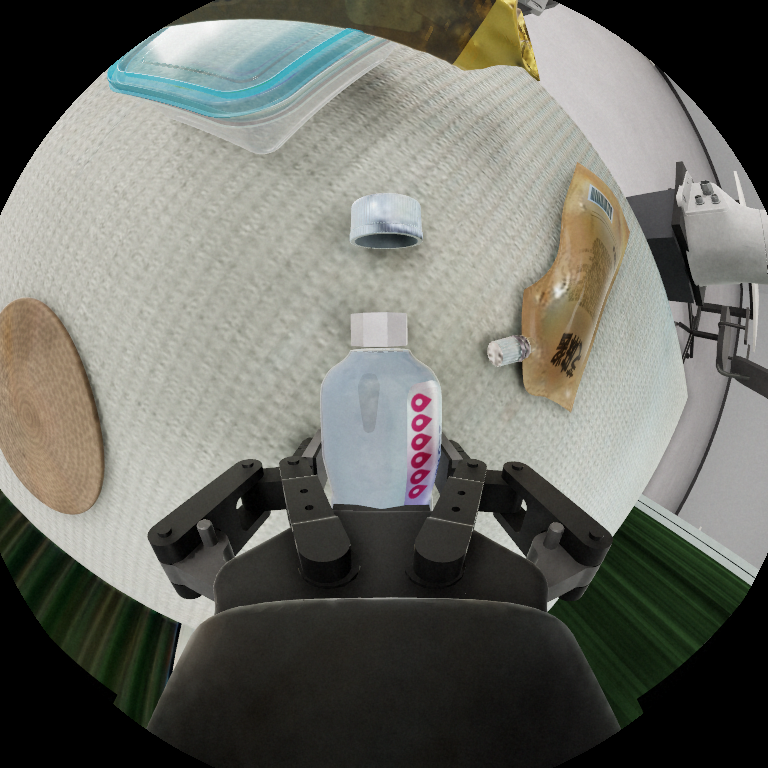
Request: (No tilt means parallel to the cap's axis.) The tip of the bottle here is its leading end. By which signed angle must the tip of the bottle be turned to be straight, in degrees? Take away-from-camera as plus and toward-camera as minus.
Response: -3.3°
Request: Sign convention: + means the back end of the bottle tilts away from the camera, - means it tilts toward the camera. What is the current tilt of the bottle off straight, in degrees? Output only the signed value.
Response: -3.3
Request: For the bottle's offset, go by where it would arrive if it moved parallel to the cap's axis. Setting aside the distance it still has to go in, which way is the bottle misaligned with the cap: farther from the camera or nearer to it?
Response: Farther
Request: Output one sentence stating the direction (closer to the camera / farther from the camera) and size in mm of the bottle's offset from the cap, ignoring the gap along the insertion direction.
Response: The bottle is 4.0 mm farther from the camera.
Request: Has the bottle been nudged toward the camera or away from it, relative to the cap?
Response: Away from it
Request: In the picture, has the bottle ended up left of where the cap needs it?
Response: Yes
